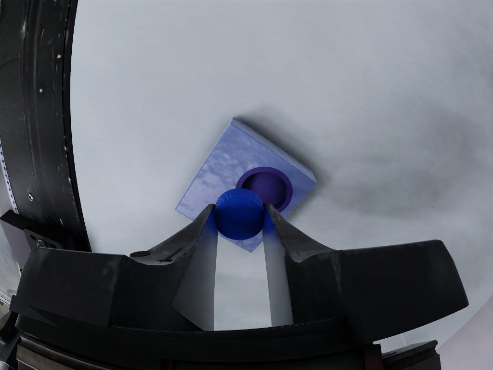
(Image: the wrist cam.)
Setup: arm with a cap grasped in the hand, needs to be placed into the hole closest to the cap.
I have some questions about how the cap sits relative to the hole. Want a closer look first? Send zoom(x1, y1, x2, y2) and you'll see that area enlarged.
zoom(140, 120, 300, 280)
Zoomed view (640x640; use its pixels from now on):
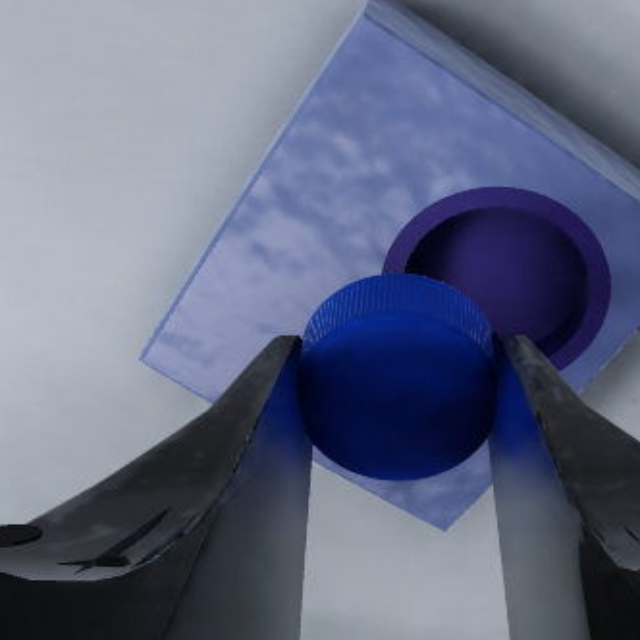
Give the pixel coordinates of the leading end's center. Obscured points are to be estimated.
(398, 360)
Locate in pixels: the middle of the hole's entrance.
(495, 293)
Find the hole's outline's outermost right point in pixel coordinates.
(589, 296)
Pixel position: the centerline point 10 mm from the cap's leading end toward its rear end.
(397, 396)
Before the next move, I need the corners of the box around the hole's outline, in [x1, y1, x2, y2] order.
[401, 207, 589, 372]
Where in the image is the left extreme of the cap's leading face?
(299, 358)
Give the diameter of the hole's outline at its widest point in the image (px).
189 px
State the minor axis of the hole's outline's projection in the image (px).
164 px
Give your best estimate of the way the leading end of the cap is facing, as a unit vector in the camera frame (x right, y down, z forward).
[-0.01, -0.45, 0.89]
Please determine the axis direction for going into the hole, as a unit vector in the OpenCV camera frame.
[0.04, -0.46, 0.89]
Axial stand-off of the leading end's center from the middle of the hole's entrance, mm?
23 mm
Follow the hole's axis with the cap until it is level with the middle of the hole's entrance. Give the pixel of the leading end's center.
(407, 288)
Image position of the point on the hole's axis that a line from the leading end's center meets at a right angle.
(498, 366)
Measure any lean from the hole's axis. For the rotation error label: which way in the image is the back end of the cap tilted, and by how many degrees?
Right, 3.1°
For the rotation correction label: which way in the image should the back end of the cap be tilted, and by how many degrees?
Left, 3.1°
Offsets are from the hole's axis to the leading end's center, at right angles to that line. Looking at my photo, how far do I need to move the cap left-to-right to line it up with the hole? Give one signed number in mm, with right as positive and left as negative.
+16 mm
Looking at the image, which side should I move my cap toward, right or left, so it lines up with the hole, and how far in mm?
Right, 16 mm
